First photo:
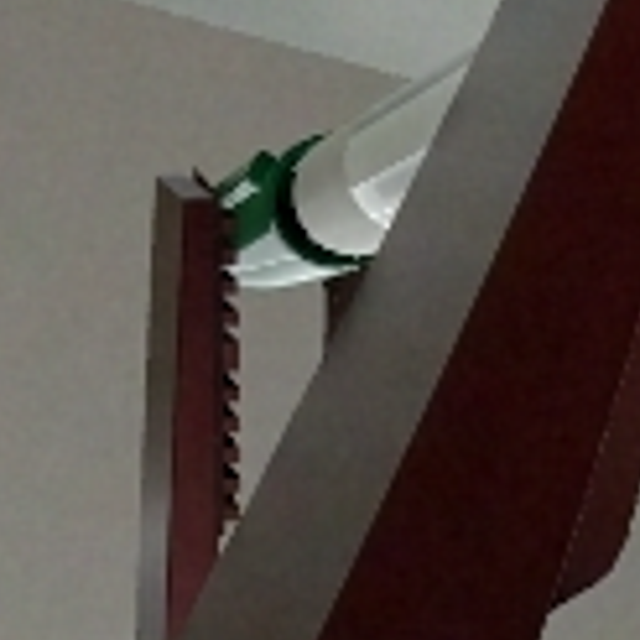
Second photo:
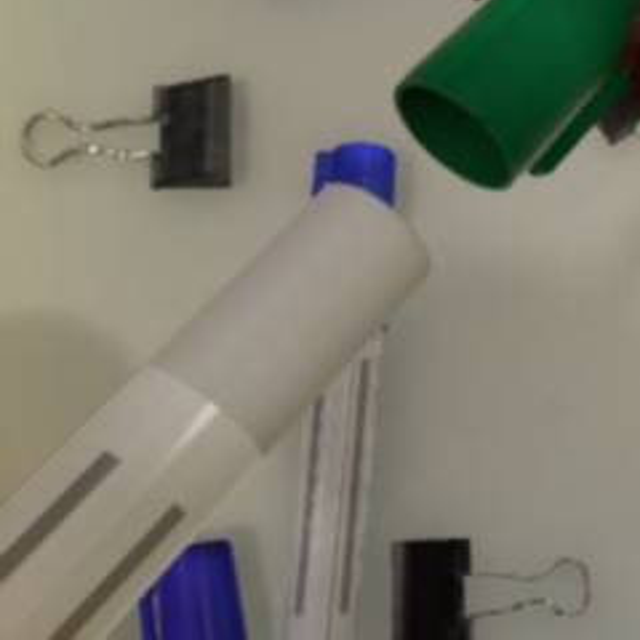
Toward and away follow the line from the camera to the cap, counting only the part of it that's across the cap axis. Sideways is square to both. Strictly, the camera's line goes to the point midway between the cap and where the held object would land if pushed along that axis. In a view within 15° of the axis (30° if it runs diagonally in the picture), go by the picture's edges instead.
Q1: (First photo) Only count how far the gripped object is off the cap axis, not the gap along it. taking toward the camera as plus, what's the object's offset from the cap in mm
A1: +2.0 mm
